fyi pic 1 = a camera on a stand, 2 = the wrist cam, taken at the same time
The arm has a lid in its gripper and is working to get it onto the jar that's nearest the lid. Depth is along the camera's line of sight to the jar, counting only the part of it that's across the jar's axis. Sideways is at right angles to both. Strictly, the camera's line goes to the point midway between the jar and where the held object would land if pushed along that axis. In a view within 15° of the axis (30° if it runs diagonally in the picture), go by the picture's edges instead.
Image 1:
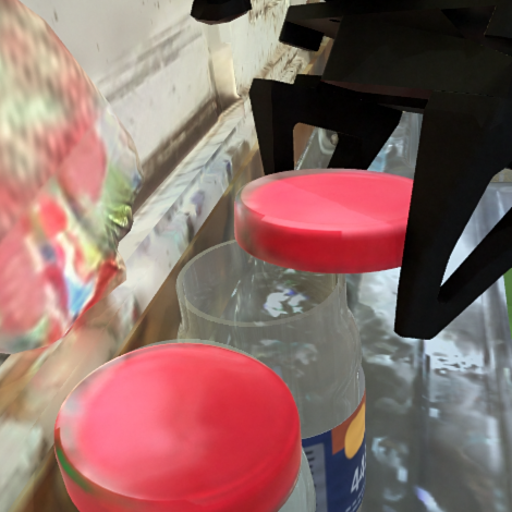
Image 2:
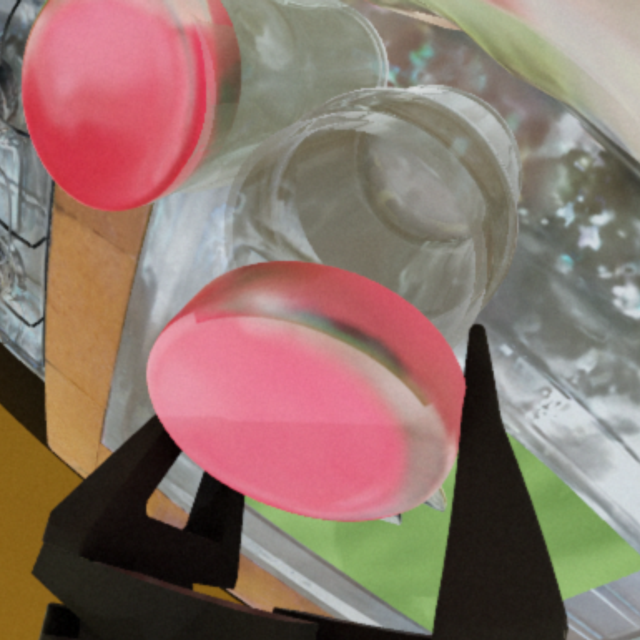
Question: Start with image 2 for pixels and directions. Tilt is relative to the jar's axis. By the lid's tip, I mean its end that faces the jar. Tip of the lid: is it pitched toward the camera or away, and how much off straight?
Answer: Toward, 2.6°
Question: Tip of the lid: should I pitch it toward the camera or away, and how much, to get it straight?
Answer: Away, 2.6°
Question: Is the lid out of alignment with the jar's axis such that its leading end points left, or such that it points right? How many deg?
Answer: 8.4° left
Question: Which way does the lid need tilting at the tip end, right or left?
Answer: Right
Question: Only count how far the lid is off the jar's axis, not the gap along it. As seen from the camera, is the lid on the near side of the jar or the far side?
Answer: far
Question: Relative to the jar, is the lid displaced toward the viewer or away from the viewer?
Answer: Away from the viewer
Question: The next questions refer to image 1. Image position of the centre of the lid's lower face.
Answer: (328, 233)
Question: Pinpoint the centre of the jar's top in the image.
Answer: (256, 275)
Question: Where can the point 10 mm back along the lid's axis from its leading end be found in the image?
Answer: (329, 208)
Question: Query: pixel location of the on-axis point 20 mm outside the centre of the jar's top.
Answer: (251, 231)
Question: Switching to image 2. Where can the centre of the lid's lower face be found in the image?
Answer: (312, 387)
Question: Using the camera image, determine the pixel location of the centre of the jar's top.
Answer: (342, 259)
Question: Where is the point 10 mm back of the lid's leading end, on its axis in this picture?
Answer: (298, 418)
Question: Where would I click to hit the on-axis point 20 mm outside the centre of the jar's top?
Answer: (305, 296)
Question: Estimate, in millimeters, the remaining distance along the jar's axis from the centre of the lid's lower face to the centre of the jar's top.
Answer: 13 mm
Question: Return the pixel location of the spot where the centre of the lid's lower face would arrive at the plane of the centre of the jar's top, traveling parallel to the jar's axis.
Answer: (334, 359)
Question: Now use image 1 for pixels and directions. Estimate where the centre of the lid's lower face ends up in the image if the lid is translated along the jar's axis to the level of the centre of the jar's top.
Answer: (329, 263)
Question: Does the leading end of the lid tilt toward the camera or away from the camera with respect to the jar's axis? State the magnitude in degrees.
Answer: 7.2° toward
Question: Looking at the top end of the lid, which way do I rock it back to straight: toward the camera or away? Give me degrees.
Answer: Toward the camera, 7.2°
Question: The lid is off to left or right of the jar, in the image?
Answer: Right
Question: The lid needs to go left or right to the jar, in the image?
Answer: Left
